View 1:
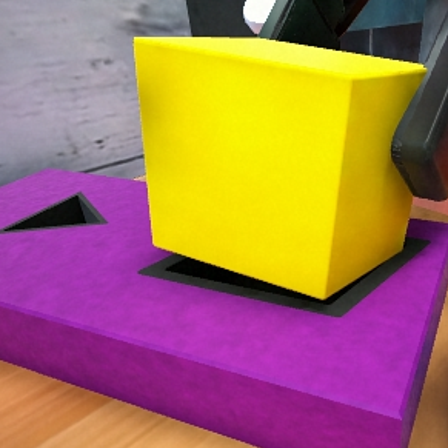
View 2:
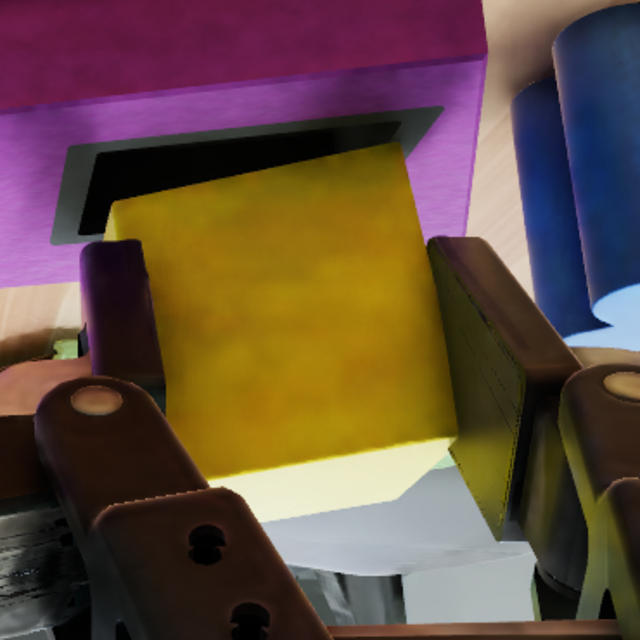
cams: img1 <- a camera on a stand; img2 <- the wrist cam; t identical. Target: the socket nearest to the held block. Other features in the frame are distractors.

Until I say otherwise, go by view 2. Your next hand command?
Swing the held block's tail end 7° left and 4° away from the camera, pivoting on its leading end. Move the held block 0.9 mm left and 3.6 mm toward the camera. Then guide it straight in.
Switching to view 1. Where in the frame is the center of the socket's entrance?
(289, 256)
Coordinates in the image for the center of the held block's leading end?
(283, 248)
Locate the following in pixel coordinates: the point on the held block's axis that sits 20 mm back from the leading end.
(290, 162)
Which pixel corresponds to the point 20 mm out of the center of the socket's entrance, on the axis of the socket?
(283, 175)
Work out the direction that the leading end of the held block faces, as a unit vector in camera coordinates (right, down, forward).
[-0.11, 0.87, 0.48]
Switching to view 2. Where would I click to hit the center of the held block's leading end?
(232, 221)
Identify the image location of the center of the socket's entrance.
(224, 183)
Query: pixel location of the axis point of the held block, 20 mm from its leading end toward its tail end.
(256, 350)
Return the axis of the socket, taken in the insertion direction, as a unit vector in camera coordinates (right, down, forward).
[-0.01, -0.94, 0.33]
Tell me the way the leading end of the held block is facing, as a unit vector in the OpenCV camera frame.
[-0.12, -0.91, 0.40]
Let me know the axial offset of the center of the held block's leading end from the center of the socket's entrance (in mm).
4.2
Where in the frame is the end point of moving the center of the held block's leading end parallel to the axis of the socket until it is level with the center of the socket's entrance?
(231, 193)
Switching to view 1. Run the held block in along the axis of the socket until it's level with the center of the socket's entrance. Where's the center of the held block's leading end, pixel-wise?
(285, 264)
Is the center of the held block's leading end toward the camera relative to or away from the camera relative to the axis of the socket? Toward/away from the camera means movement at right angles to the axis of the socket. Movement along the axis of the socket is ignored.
toward
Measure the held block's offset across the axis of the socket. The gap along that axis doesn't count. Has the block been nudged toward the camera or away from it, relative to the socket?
Toward it
